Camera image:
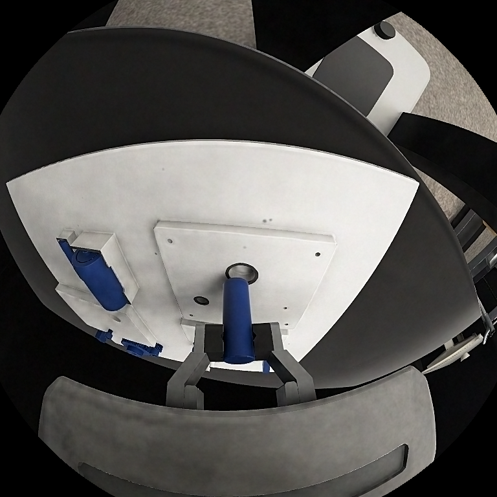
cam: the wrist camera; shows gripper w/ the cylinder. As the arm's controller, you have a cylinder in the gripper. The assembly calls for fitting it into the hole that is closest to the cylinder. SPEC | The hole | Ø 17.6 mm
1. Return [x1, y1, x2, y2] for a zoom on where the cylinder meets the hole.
[170, 250, 300, 380]
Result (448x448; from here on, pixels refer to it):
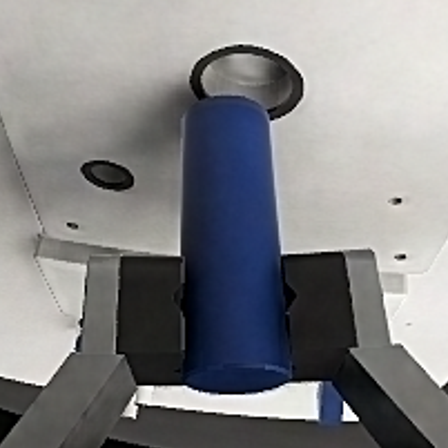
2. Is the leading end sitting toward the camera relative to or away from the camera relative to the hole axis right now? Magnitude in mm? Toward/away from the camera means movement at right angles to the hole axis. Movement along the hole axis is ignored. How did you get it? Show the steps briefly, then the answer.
Leading end at (225, 120), hole at (246, 86)
Gap along the axis ≈ 7.3 mm
Pushed straight in, it lands at (229, 91)
Its miss has a component of 7.3 px away from the camera
Scale that way ≈ 3.38 px/mm
Offset = 7.3 / 3.38 = 2.2 mm
Answer: Away, 2.2 mm
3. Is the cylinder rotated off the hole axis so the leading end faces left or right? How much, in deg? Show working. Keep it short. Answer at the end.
Leading end at (225, 120)
30 mm back along its center line: (231, 265)
If it were straight, that would be at (206, 264)
The difference has a component of 24.5 px right
At about 6.25 px/mm, that's 24.5 / 6.25 = 3.9 mm
Its back end leans asin(3.9 / 30) = 7° that way, so its leading end points left
Answer: Left, 7°
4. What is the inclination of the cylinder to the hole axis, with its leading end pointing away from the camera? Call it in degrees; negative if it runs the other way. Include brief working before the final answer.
If it were straight, the cylinder would be seen about 52° from end-on
It's seen about 52° from end-on
Its back end leans 52 - 52 = 0°
Answer: 0
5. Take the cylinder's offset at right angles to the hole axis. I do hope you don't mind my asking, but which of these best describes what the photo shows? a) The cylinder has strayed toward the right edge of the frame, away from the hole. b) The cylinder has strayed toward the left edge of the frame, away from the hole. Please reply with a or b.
b
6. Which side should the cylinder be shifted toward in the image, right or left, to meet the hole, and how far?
Right, 3.1 mm
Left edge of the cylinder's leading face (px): (182, 119)
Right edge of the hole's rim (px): (292, 91)
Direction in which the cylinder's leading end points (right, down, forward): [-0.07, -0.66, 0.75]
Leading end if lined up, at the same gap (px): (243, 115)
